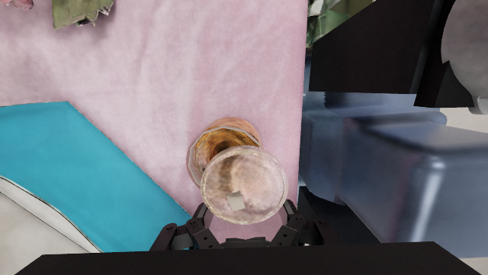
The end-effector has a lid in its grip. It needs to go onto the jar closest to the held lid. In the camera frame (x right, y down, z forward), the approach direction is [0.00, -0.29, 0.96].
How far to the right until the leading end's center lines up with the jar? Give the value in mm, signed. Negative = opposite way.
-21.0
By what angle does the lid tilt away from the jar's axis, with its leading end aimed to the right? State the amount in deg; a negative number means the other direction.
-0.9
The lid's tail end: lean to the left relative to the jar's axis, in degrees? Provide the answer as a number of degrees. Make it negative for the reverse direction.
-0.9
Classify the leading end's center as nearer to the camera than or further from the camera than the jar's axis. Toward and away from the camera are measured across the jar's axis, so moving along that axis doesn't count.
Further
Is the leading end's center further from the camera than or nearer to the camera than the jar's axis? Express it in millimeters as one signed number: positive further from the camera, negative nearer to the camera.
19.2
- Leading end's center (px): [244, 184]
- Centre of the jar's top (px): [226, 164]
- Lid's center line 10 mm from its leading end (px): [244, 189]
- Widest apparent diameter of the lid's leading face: 83 px
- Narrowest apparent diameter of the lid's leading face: 71 px
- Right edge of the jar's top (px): [264, 168]
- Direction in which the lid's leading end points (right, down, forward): [-0.01, -0.30, 0.95]
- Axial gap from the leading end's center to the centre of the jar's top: 3.3 mm
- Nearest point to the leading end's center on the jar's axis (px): [226, 165]
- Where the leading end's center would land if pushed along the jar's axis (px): [244, 182]
